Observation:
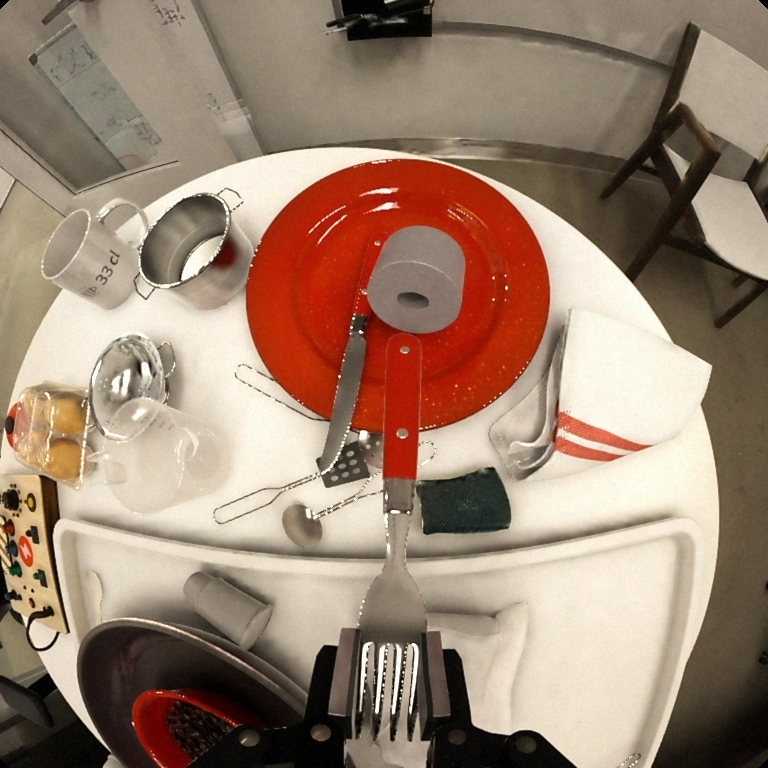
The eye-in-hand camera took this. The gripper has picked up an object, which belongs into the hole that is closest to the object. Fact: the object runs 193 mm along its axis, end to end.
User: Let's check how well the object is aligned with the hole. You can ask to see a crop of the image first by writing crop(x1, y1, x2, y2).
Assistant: crop(290, 240, 470, 420)
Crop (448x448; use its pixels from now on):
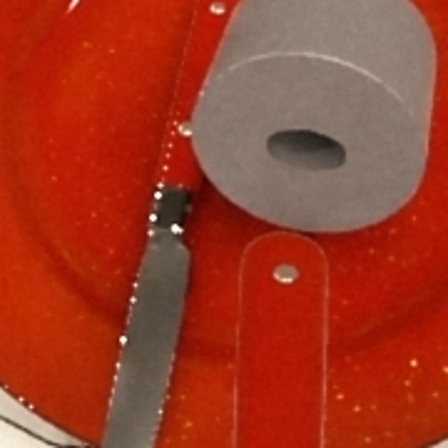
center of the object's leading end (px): (284, 239)
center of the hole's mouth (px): (306, 150)
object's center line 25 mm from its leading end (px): (282, 320)
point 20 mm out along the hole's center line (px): (292, 205)
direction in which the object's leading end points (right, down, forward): [0.06, -0.76, 0.65]
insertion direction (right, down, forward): [0.22, -0.80, 0.56]
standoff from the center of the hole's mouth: 0.0351 m
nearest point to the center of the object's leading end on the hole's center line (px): (280, 251)
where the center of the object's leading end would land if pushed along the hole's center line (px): (310, 138)
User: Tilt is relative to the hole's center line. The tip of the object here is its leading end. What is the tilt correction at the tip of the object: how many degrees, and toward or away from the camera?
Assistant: 7° toward the camera
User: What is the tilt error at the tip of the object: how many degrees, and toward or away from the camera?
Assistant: 7° away from the camera
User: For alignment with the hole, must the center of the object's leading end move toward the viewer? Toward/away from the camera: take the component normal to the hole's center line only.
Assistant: no
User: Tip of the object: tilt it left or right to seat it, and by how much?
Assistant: Right by 8°
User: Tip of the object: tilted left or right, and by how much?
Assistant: Left by 8°
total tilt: 11°
